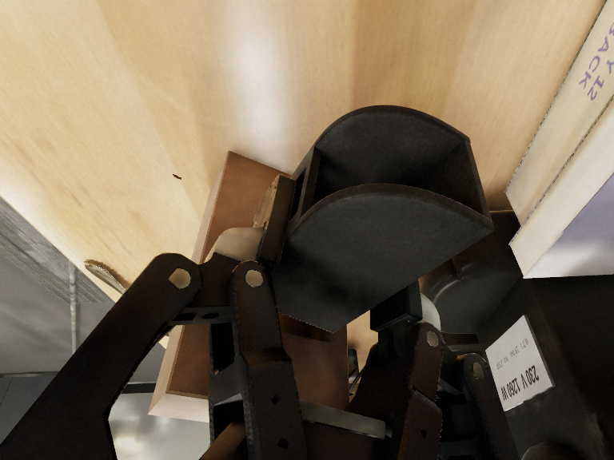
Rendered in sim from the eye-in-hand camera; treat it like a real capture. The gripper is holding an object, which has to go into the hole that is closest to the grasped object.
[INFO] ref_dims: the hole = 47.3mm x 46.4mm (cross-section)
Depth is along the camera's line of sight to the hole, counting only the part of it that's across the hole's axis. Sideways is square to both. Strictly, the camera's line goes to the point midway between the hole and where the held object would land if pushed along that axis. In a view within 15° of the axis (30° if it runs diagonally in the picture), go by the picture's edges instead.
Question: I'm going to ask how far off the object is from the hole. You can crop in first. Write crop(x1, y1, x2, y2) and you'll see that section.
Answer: crop(140, 70, 470, 400)
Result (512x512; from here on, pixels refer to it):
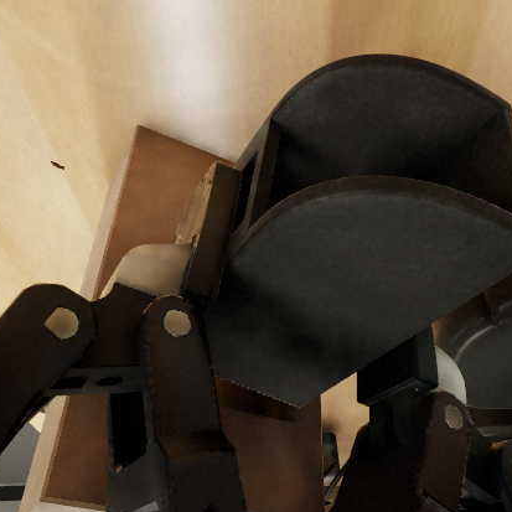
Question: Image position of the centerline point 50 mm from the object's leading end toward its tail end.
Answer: x=343, y=213
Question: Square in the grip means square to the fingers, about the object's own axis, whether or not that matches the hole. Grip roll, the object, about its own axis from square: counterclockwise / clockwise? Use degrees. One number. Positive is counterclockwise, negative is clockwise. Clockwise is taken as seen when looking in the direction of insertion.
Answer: -4
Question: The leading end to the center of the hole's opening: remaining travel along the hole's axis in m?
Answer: 0.008 m
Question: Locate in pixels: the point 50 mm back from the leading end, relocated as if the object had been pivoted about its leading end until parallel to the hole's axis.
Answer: x=339, y=212
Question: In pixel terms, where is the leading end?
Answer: x=242, y=313
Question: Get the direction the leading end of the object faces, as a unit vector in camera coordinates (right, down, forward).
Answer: [-0.48, 0.53, 0.70]
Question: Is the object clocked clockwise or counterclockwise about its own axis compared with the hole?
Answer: Clockwise
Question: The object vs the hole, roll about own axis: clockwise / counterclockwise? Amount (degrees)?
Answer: Clockwise, 7°
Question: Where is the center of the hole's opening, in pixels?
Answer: x=227, y=330
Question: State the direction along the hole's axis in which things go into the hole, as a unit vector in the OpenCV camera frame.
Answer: [-0.46, 0.54, 0.70]
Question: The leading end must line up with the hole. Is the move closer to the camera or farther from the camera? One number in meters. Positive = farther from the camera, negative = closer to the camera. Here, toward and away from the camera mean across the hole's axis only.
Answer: -0.002
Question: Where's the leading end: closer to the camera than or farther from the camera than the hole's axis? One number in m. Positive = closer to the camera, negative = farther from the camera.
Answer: -0.002
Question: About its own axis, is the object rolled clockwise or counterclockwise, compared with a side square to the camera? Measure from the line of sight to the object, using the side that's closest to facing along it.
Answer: Counterclockwise
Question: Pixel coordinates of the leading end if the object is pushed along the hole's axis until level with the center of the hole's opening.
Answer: x=230, y=326
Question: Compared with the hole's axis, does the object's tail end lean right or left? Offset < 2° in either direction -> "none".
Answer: none
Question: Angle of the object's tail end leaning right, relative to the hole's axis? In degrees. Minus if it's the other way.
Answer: 1
